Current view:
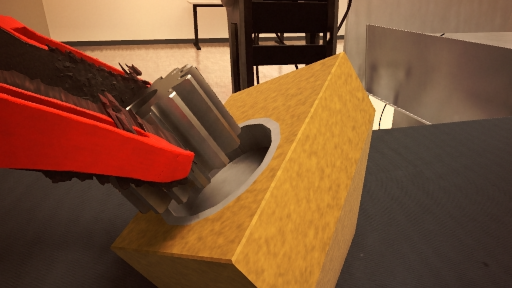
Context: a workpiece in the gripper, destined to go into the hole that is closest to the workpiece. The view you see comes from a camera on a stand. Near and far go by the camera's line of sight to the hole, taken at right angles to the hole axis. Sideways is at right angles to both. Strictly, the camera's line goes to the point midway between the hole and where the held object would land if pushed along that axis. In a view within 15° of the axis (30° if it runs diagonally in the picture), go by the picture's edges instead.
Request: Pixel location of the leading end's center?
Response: [189, 164]
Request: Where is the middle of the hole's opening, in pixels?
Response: [218, 165]
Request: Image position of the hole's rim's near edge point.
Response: [240, 187]
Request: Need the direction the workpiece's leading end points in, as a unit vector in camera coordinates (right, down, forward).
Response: [0.53, 0.73, 0.44]
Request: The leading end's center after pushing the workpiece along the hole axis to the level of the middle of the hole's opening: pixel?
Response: [203, 180]
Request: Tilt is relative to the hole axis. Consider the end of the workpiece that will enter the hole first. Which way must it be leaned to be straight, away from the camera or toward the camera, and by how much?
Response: Toward the camera, 2°
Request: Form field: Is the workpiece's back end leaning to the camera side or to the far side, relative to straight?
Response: The back end leans 2° to the camera side.
